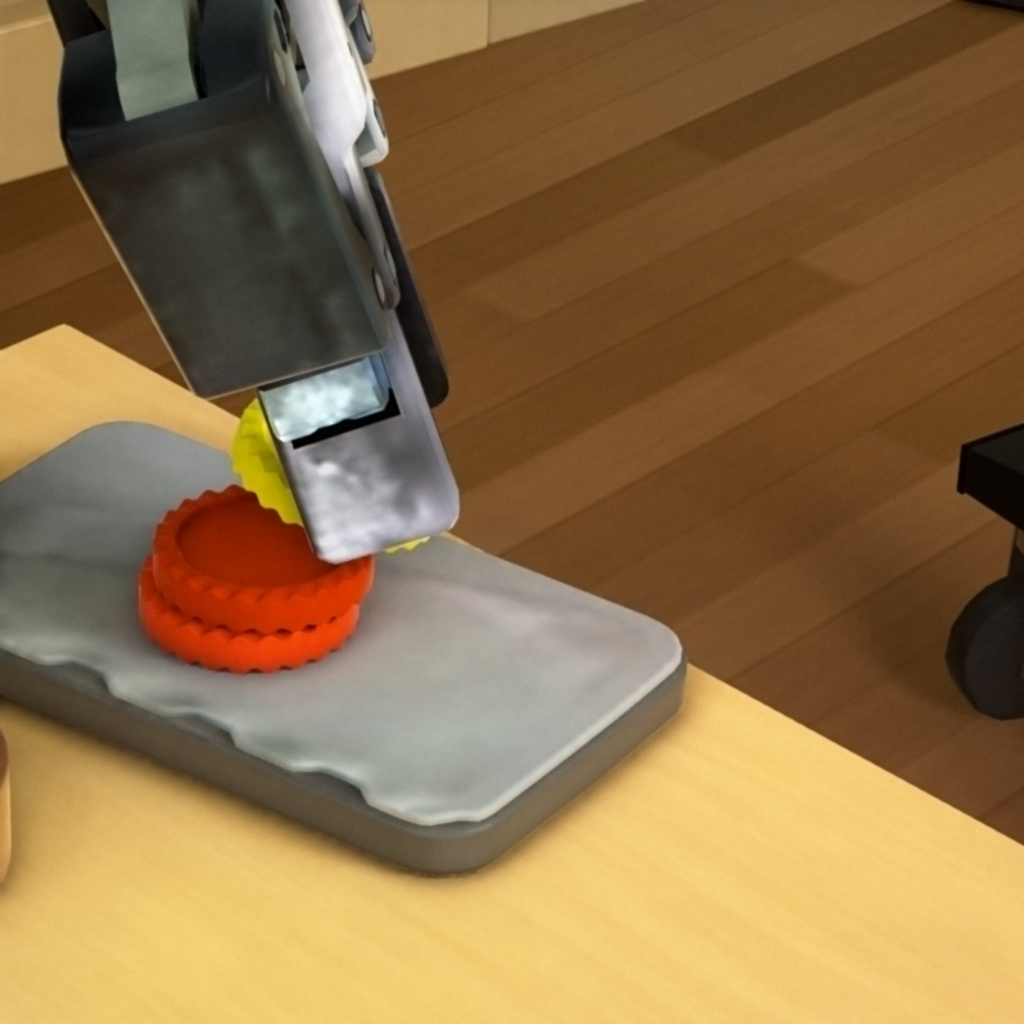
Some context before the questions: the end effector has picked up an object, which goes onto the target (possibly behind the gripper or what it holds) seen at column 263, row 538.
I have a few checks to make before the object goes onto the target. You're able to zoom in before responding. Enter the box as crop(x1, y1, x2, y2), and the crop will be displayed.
crop(0, 180, 630, 810)
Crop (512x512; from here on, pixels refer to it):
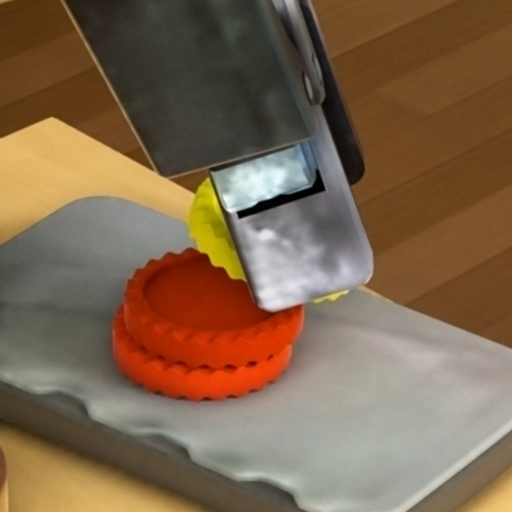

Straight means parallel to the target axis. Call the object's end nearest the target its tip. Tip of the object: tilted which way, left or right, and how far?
19° to the left

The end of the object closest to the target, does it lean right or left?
It leans left.

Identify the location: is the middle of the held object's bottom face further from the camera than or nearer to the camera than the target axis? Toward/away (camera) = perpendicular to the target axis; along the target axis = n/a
Further

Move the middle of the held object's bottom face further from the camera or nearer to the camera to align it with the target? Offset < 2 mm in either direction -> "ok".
ok

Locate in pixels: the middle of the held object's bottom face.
(270, 249)

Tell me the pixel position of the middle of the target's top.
(214, 291)

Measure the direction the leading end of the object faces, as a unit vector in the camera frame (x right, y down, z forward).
[-0.37, 0.80, 0.48]

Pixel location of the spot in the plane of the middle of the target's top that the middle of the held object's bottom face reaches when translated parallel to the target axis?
(269, 288)
